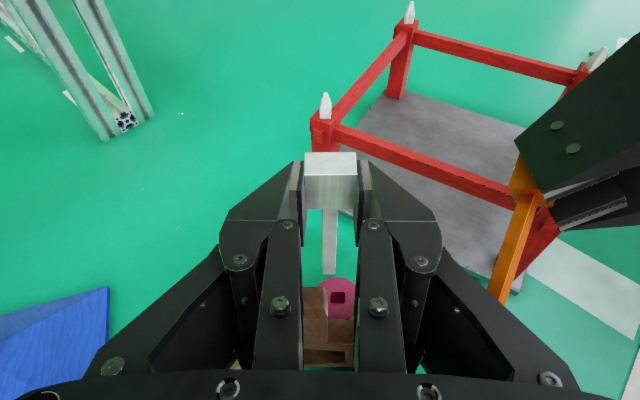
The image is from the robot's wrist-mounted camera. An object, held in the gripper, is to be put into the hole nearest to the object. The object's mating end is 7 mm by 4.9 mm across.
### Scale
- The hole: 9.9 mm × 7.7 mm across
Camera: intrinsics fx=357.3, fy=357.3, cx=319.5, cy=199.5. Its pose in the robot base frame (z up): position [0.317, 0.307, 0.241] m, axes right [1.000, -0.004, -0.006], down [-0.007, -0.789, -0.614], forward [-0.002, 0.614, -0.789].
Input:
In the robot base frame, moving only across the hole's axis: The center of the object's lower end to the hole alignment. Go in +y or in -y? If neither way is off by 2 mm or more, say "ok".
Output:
ok

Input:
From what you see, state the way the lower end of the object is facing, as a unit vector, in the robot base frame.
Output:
[0.01, -0.03, -1.00]

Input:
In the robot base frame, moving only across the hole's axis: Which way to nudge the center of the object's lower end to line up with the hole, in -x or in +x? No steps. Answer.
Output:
+x

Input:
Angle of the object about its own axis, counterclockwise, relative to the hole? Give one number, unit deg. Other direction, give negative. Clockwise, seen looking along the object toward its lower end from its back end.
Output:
0

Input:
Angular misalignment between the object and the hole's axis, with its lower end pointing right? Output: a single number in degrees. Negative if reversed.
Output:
1

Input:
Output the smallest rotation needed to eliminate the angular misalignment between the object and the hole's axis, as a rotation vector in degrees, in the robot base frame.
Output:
[2, 0, 0]

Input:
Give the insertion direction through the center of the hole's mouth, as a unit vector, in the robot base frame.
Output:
[0.00, 0.00, -1.00]

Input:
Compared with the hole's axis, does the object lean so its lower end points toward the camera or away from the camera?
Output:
toward

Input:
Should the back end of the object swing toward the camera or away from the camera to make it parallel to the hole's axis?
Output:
toward

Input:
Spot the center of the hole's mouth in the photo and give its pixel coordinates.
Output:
[337, 297]

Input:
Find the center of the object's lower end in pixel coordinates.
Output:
[328, 272]

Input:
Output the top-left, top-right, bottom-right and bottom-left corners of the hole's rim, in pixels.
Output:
[329, 292], [345, 291], [345, 303], [329, 303]

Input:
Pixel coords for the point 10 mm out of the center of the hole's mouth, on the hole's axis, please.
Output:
[338, 291]

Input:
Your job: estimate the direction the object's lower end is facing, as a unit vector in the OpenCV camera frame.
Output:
[0.01, 0.64, 0.77]

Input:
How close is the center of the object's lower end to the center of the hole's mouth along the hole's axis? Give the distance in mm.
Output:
34.6 mm

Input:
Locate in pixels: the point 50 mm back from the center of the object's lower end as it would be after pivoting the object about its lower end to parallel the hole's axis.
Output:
[330, 222]

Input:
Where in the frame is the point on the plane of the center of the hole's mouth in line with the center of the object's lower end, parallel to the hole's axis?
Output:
[328, 297]

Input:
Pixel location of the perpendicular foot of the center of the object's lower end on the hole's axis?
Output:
[339, 273]
